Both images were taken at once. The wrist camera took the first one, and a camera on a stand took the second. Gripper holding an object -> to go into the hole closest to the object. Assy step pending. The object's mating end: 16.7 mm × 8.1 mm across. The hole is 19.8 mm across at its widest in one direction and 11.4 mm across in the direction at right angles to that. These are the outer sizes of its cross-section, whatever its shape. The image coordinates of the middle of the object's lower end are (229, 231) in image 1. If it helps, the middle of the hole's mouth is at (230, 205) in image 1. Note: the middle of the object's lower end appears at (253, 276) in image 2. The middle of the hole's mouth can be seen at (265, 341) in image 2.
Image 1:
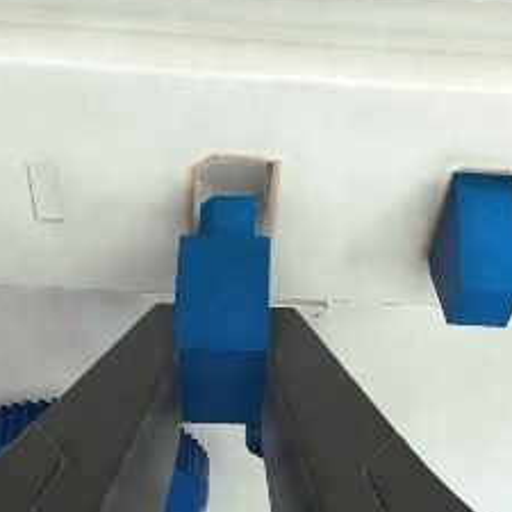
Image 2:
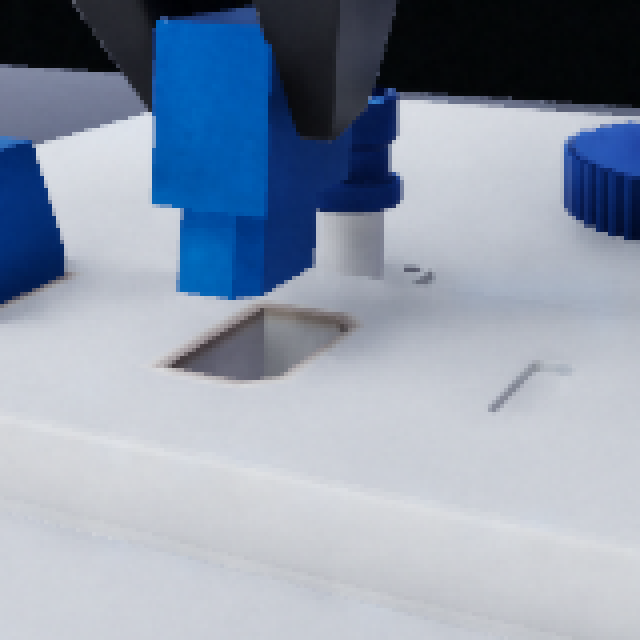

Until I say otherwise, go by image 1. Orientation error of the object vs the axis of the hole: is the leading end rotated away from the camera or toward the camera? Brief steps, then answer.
If it were straight, the object would be seen about 51° from end-on
It's seen about 53° from end-on
Its rear end leans 53 - 51 = 2° away from the camera, so its leading end points toward the camera
So: Toward
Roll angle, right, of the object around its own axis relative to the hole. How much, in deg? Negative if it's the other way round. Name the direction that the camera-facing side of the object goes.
-3
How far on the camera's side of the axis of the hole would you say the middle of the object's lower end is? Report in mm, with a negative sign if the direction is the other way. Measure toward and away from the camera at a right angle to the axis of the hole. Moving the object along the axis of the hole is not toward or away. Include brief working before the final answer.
Image 1: leading end at (229, 231), hole at (230, 205)
Image 2: leading end at (253, 276), hole at (265, 341)
Let g be the gap along the axis, d the offset away from image 1's camera, and s the offset to the right in image 1
s ≈ -0.2 mm
In image 1 it looks 3.8 mm out along the axis: 0.76 g + 0.65 d = 3.8
In image 2 it looks 6.2 mm out along the axis: 0.94 g + 0.29 d + 0.15 s = 6.2
Solving: g = 7.5 mm, d = -3.0 mm
So: +3.0
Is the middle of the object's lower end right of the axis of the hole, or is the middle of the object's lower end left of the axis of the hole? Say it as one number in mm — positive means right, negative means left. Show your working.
Leading end at (229, 231), hole at (230, 205)
Gap along the axis ≈ 7.5 mm
Pushed straight in, it lands at (230, 192)
Its miss has a component of 1.1 px left
Scale that way ≈ 6.61 px/mm
Offset = 1.1 / 6.61 = 0.2 mm
So: -0.2
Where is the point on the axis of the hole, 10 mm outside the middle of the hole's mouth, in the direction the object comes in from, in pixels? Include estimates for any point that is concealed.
(229, 257)
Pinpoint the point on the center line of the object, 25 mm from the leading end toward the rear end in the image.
(222, 383)
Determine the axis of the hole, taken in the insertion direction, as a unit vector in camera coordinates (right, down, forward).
[0.01, -0.82, 0.57]
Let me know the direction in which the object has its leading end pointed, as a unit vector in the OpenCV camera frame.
[0.03, -0.85, 0.53]
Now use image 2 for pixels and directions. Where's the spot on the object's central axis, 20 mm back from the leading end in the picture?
(258, 74)
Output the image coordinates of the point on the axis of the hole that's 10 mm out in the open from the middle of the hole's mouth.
(264, 243)
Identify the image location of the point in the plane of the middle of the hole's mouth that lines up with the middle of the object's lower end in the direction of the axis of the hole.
(253, 351)
